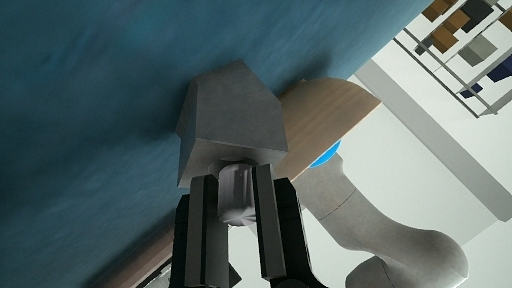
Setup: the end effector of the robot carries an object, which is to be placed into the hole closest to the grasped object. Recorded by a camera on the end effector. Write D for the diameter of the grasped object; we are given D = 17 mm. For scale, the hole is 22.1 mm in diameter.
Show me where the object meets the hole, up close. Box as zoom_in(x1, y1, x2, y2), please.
zoom_in(200, 120, 310, 230)
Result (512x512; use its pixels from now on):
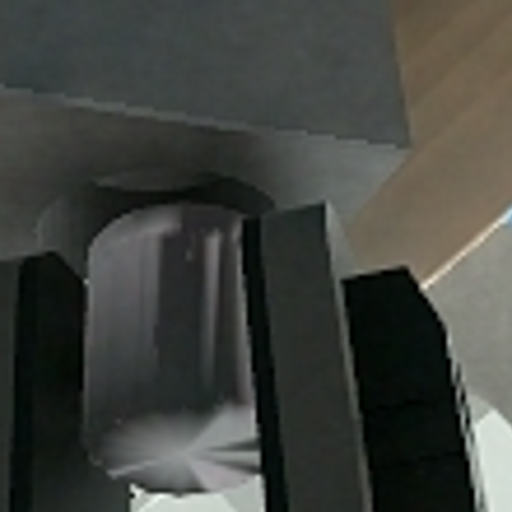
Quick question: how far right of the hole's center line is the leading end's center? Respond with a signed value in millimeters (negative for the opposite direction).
+2
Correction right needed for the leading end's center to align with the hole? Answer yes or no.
No
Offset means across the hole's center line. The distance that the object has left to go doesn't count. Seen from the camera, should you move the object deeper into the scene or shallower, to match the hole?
Deeper
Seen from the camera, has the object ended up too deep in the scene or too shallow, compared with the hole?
Too shallow
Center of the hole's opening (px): (160, 232)
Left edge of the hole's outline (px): (37, 238)
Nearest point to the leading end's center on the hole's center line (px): (162, 284)
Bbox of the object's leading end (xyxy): [88, 203, 285, 322]
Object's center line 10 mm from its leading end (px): (184, 365)
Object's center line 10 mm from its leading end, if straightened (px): (192, 375)
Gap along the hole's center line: 5 mm
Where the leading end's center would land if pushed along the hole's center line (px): (184, 213)
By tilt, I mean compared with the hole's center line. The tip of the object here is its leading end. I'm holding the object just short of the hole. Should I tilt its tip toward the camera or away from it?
Toward the camera.
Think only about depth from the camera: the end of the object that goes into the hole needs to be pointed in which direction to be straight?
Toward the camera
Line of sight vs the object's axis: 53.1 degrees
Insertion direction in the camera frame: [-0.07, -0.83, 0.55]
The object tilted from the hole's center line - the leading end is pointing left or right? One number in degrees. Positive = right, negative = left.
+3.5
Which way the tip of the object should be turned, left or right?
It should be turned to the left.
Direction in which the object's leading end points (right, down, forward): [-0.02, -0.73, 0.69]
